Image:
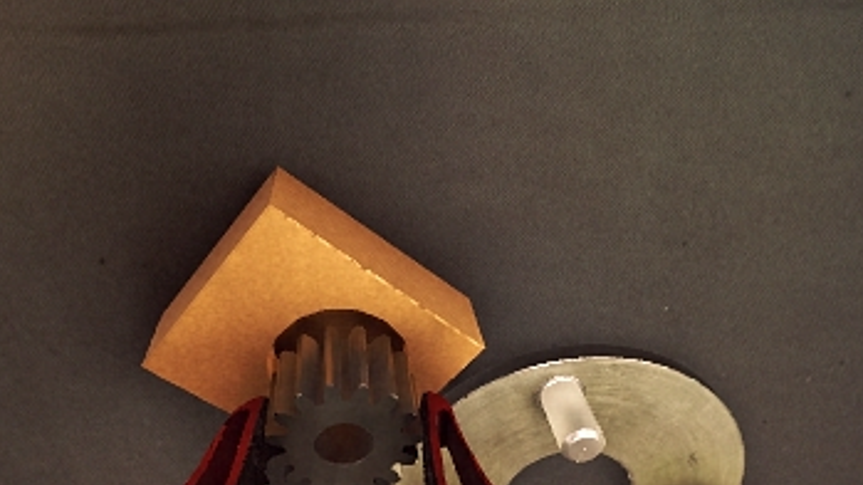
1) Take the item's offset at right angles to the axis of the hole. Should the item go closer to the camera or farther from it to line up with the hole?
Closer

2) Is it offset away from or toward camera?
Away
